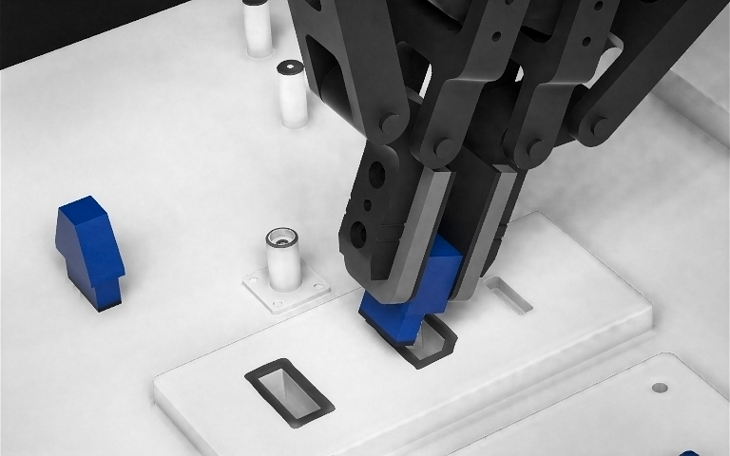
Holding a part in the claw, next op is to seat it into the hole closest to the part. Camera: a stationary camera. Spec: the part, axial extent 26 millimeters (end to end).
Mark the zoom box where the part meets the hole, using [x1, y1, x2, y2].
[290, 260, 480, 450]
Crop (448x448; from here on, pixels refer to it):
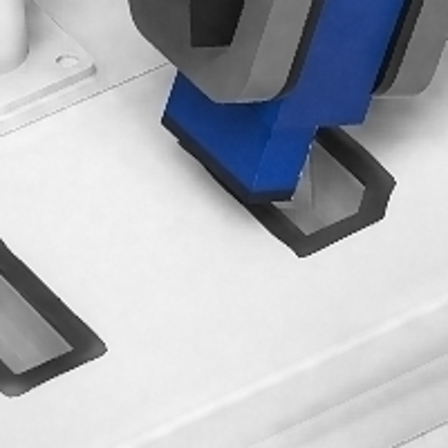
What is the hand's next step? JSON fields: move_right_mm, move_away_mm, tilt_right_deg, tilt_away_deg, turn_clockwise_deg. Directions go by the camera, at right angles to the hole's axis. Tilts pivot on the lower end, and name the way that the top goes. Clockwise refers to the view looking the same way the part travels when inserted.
{"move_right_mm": 6.7, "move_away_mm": 3.8, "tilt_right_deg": -20, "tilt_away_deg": -12, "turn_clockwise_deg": 0}
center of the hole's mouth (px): [298, 172]
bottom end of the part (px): [232, 161]
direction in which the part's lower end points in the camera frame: [-0.28, 0.87, 0.39]
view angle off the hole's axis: 50.5°
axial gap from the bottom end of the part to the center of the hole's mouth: 5.2 mm
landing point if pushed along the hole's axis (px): [235, 199]
